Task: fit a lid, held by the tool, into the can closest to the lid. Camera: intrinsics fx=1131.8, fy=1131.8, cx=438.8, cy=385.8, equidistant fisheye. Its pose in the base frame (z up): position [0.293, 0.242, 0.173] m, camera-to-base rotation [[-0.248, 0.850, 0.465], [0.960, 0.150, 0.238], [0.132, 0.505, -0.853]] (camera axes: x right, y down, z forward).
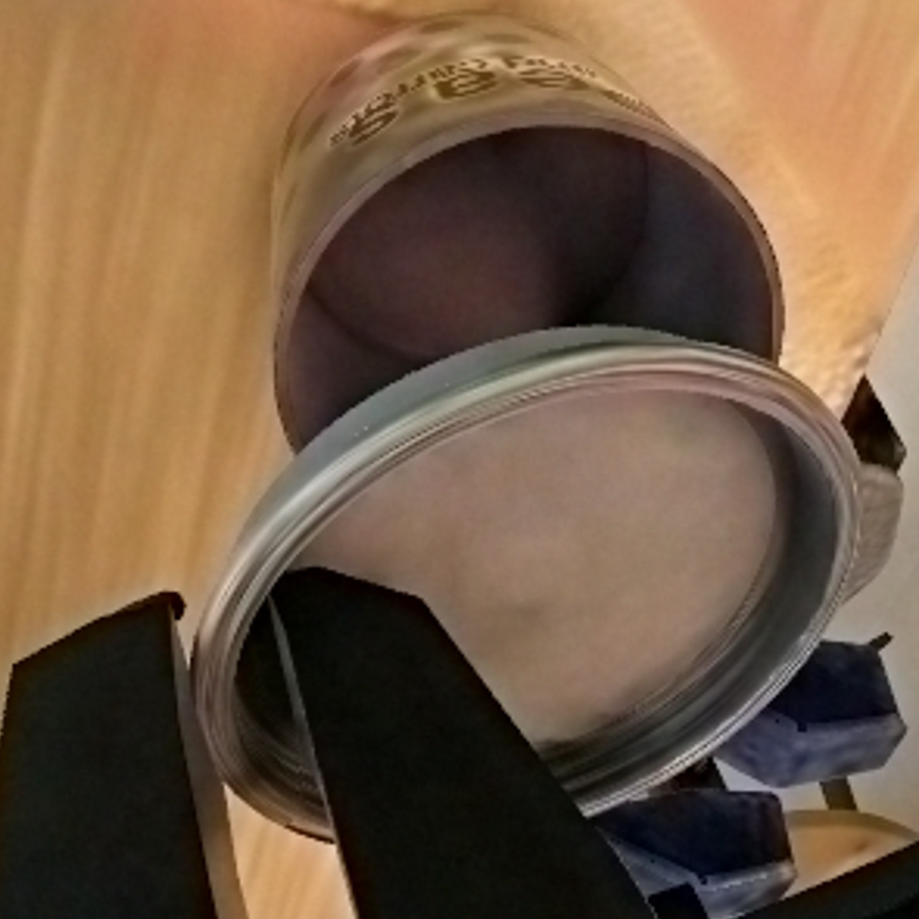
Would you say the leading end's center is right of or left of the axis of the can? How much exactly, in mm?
Left, 9.4 mm

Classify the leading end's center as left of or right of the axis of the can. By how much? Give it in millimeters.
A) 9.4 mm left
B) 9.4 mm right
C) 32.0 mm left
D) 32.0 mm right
A

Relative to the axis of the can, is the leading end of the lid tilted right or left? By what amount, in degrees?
Left, 7°

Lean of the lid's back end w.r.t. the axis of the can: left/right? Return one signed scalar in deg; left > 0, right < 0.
-7

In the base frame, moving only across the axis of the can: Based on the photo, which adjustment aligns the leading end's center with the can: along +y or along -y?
+y

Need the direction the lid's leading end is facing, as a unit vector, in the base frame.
[-0.06, -0.18, -0.98]

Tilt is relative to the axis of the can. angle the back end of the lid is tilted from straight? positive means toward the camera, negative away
-8°

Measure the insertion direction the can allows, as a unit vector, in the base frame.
[0.00, 0.00, -1.00]

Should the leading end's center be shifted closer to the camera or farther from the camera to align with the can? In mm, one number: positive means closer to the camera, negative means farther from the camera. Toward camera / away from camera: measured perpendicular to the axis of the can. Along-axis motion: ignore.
1.1

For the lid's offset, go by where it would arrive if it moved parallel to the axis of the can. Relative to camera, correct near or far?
Near

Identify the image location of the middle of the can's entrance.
x=539, y=367

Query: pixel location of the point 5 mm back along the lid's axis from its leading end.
x=540, y=622

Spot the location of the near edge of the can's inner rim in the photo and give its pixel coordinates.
x=462, y=141

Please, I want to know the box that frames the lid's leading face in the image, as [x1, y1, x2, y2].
[214, 323, 790, 770]

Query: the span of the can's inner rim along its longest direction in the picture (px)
495 px

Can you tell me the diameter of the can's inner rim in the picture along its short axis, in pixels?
421 px

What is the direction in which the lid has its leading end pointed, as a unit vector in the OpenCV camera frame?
[-0.28, -0.57, 0.77]

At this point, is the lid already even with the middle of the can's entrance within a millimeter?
No

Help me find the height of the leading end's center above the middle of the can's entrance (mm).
33.8 mm

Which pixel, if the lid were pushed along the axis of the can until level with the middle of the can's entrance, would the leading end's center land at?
x=467, y=401

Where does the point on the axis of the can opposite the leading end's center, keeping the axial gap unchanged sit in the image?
x=612, y=543
